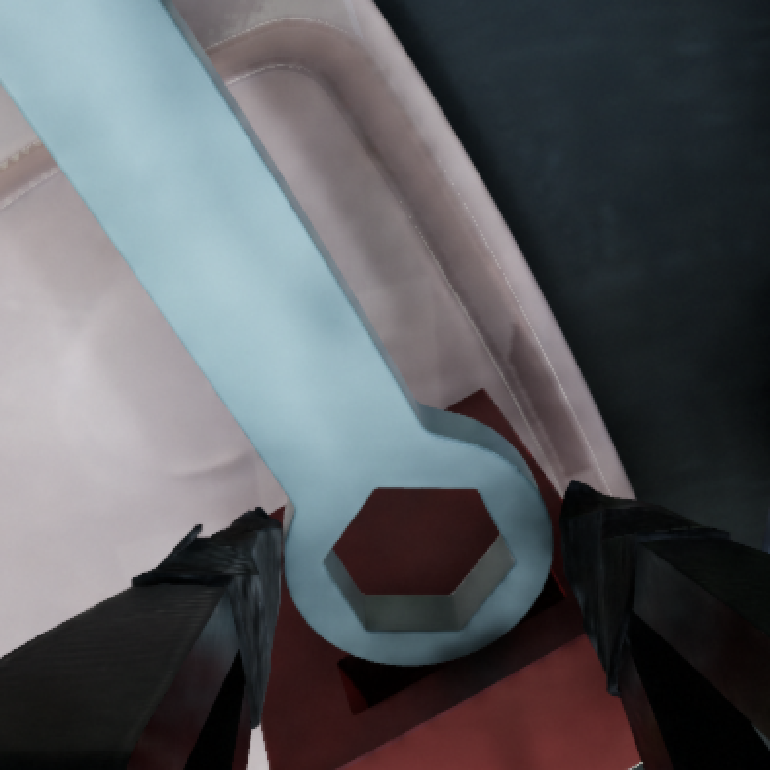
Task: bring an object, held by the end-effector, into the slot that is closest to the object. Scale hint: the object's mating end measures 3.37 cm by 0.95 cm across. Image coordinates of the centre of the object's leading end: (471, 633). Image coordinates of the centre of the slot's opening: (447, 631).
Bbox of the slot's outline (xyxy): [336, 547, 568, 716]

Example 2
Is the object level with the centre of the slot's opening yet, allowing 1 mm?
Yes
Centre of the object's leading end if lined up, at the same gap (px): (446, 628)
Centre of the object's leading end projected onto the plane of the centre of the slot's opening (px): (473, 636)

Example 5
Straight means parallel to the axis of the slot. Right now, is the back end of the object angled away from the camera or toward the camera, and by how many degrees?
Away from the camera, 6 degrees

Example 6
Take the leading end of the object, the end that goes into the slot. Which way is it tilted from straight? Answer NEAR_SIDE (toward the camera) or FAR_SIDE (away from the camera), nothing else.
NEAR_SIDE

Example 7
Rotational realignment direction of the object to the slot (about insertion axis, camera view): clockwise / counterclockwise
counterclockwise

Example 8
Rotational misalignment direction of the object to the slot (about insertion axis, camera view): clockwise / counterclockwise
clockwise

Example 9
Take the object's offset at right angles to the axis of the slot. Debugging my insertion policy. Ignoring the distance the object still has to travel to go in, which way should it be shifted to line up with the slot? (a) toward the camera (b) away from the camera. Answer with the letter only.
b

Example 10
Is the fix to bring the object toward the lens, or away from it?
Away from the lens, 4.1 mm.
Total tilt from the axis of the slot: 6 degrees
